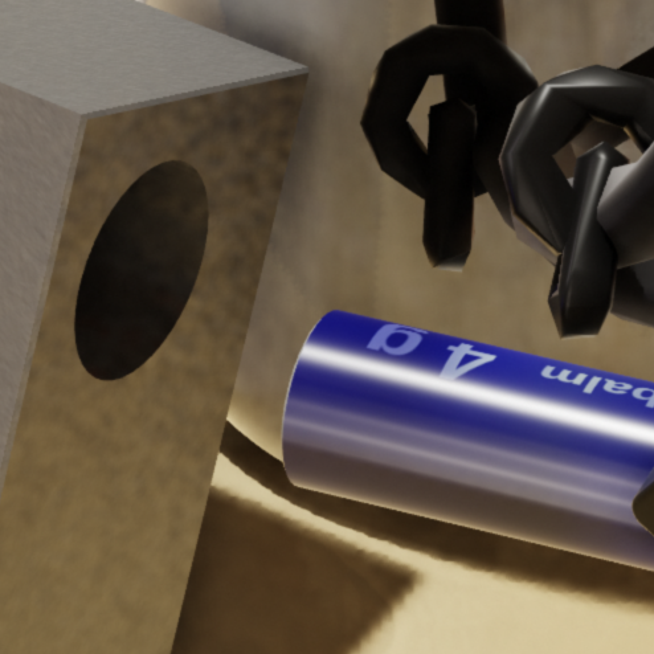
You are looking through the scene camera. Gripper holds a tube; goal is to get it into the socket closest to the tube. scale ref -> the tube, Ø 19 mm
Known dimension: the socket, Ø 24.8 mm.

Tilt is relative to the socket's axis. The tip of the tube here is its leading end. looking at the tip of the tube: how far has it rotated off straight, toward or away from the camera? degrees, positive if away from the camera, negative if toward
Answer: -6.6°
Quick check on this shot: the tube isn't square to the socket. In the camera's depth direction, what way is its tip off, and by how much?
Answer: Toward the camera, 6.6°
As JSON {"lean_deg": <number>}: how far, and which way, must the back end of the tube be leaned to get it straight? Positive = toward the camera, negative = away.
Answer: {"lean_deg": 6.6}
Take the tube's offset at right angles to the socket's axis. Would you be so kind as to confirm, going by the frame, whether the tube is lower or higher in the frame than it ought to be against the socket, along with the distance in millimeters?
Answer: Lower, 5.5 mm
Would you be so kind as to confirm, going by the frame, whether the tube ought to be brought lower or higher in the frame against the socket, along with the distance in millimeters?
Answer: Higher, 5.5 mm
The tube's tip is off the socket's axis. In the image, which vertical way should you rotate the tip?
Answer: Up
